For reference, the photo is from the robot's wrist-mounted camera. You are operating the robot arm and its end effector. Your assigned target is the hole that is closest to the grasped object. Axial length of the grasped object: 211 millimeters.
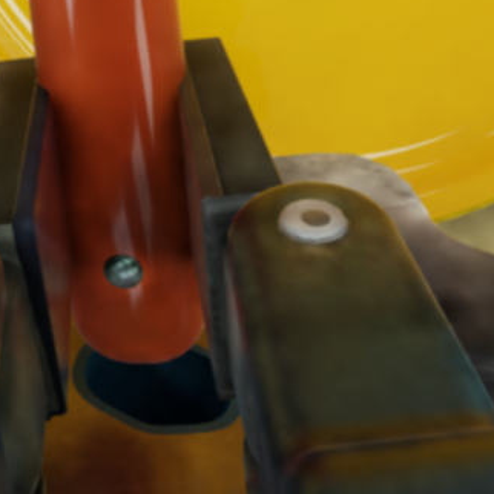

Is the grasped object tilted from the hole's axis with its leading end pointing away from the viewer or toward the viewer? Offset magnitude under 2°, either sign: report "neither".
away
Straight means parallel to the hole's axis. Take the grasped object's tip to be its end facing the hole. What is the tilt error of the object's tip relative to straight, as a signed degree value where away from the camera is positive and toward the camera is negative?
+4°
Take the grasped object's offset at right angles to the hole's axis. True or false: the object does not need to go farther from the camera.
False
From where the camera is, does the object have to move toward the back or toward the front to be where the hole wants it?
back
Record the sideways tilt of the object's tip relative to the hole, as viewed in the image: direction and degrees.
Right, 13°
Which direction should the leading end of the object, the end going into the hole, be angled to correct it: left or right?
left
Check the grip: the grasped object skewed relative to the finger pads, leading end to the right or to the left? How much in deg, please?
1° right
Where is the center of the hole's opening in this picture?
(158, 378)
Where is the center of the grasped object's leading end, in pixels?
(145, 350)
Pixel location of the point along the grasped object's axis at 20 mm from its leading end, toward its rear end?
(129, 216)
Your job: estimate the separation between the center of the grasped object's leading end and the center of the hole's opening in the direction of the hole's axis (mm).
6.4
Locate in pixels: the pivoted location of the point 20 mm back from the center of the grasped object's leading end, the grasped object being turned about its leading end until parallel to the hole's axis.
(166, 213)
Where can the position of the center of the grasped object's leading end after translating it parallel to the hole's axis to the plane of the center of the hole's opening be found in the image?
(139, 390)
